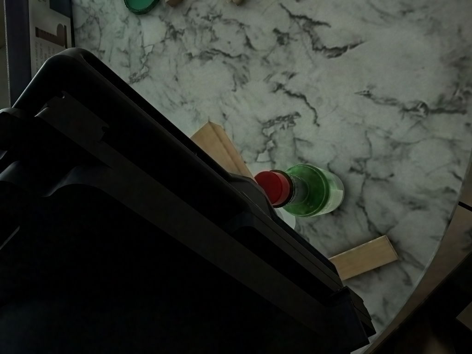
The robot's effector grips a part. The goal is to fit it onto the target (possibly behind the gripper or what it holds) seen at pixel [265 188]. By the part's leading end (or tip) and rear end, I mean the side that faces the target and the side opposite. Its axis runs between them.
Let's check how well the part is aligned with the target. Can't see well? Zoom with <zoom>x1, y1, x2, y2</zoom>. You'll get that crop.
<zoom>170, 80, 360, 270</zoom>
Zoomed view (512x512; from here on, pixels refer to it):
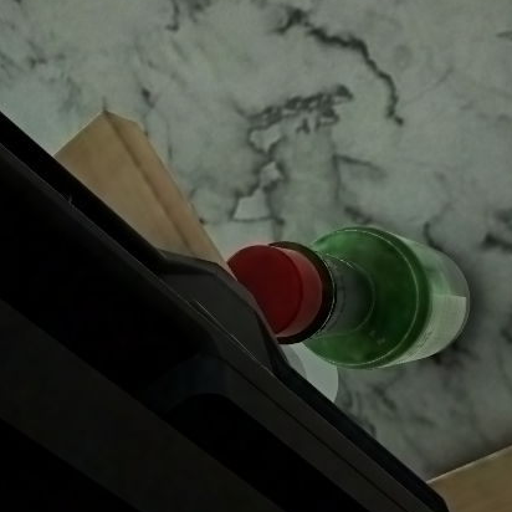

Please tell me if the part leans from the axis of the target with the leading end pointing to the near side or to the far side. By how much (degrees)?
Far side, 1°

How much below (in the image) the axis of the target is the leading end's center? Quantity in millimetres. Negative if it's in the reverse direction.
0.5

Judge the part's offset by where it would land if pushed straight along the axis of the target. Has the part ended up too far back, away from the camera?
Yes

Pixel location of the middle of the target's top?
(257, 290)

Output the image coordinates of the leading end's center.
(179, 288)

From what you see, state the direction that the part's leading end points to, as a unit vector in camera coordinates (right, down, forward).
[0.45, 0.05, 0.89]

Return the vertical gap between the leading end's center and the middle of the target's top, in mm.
26.0 mm

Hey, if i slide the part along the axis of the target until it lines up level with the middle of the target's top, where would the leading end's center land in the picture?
(227, 291)
